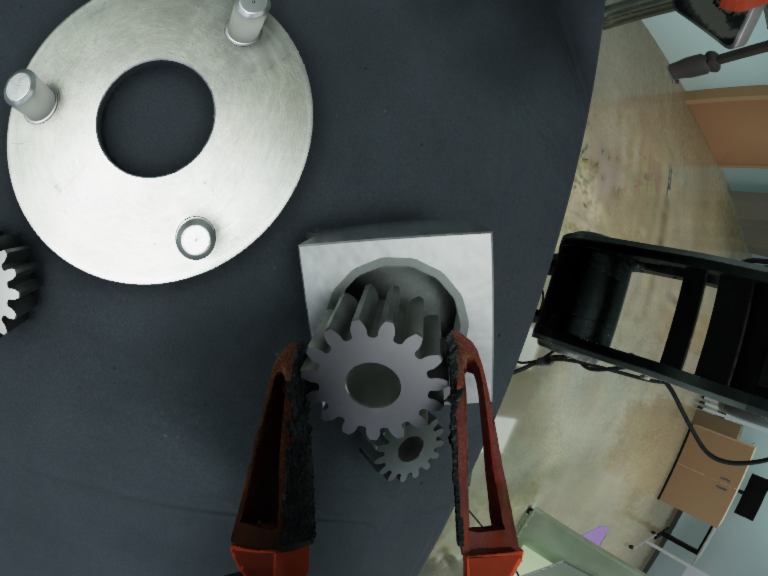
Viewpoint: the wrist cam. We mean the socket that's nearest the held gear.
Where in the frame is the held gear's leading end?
[382, 342]
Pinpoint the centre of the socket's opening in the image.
[396, 328]
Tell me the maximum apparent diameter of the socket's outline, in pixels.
127 px
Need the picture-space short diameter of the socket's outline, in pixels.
118 px
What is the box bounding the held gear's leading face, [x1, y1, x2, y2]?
[321, 284, 445, 393]
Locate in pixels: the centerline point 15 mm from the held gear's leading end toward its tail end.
[376, 366]
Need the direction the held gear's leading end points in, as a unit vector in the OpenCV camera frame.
[0.10, -0.36, 0.93]
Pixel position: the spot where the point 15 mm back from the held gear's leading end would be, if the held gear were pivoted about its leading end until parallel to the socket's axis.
[377, 361]
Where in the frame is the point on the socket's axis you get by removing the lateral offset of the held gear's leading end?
[395, 332]
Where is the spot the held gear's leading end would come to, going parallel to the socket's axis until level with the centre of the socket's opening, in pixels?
[383, 337]
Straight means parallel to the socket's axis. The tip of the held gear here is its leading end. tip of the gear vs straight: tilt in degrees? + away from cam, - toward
-7°
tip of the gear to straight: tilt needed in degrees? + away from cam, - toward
+7°
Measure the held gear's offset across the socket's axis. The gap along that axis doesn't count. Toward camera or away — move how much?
4 mm toward the camera.
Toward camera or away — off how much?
4 mm away from the camera.
